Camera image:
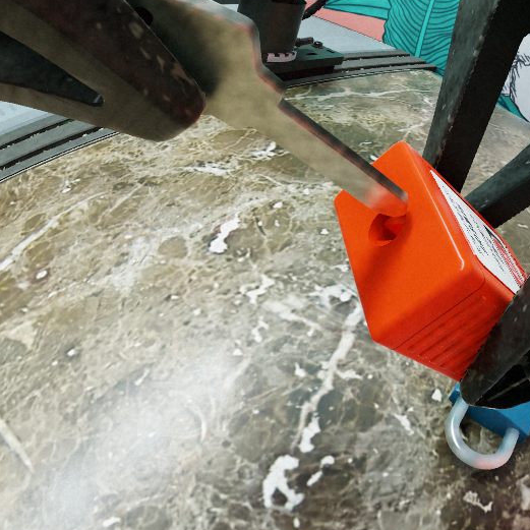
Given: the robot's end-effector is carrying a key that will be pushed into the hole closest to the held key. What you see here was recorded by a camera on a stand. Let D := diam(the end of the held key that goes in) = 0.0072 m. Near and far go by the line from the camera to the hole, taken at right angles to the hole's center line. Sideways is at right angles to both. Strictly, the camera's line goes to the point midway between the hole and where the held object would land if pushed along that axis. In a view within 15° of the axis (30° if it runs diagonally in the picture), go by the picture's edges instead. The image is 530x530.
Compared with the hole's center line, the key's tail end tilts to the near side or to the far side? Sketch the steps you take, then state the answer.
Leading end at (401, 211)
30 mm back along its center line: (259, 107)
If it were straight, that would be at (264, 107)
The difference has a component of 4.3 px to the far side
At about 2.01 px/mm, that's 4.3 / 2.01 = 2.1 mm
Its tail end leans asin(2.1 / 30) = 4° that way, so its leading end points to the near side
Answer: Far side

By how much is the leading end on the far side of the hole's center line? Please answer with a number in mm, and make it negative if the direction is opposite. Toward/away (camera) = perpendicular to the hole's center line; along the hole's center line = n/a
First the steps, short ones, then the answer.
Leading end at (401, 211), hole at (386, 225)
Gap along the axis ≈ 1.0 mm
Pushed straight in, it lands at (405, 214)
Its miss has a component of 7.7 px to the near side
Scale that way ≈ 3.51 px/mm
Offset = 7.7 / 3.51 = 2.2 mm
Answer: -2.2

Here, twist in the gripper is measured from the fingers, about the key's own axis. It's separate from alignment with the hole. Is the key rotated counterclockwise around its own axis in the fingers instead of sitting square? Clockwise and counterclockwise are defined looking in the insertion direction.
Yes

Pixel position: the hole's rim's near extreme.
(398, 234)

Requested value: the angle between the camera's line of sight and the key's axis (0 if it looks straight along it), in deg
57

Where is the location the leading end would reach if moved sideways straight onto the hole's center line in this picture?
(382, 222)
